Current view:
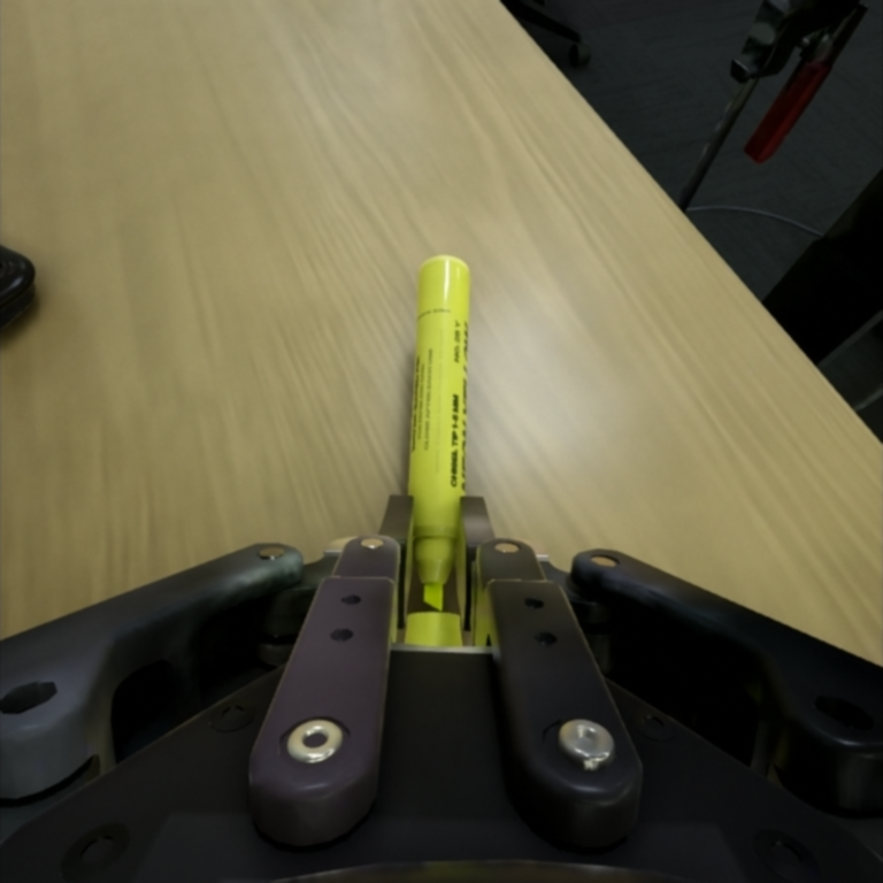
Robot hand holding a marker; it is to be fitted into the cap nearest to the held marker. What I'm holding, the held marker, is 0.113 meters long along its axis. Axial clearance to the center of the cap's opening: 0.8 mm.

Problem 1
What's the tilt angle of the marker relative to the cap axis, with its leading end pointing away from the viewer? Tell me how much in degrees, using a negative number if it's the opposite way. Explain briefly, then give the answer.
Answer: Leading end at (436, 610)
50 mm back along its center line: (441, 440)
If it were straight, that would be at (438, 448)
The difference has a component of 8.9 px toward the viewer
At about 1.42 px/mm, that's 8.9 / 1.42 = 6.3 mm
Its back end leans asin(6.3 / 50) = 7° that way, so its leading end points away from the viewer
So: 7
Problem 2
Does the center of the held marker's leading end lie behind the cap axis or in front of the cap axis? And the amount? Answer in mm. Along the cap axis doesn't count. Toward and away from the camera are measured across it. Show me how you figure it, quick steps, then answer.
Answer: Leading end at (436, 610), cap at (433, 616)
Gap along the axis ≈ 0.8 mm
Pushed straight in, it lands at (436, 613)
Its miss has a component of 2.4 px toward the viewer
Scale that way ≈ 0.54 px/mm
Offset = 2.4 / 0.54 = 4.4 mm
So: In front, 4.4 mm
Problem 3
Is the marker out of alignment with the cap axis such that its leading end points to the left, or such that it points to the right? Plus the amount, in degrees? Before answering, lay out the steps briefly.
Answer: Leading end at (436, 610)
50 mm back along its center line: (441, 440)
If it were straight, that would be at (438, 448)
The difference has a component of 3.3 px to the right
At about 3.19 px/mm, that's 3.3 / 3.19 = 1.0 mm
Its back end leans asin(1.0 / 50) = 1° that way, so its leading end points to the left
So: Left, 1°
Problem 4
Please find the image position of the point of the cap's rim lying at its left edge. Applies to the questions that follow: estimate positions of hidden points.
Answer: (410, 616)
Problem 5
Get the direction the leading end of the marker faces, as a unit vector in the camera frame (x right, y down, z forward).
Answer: [-0.03, 0.94, -0.33]
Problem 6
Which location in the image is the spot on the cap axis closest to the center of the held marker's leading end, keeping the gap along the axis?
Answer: (433, 613)
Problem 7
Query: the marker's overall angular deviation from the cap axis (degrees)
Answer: 7°
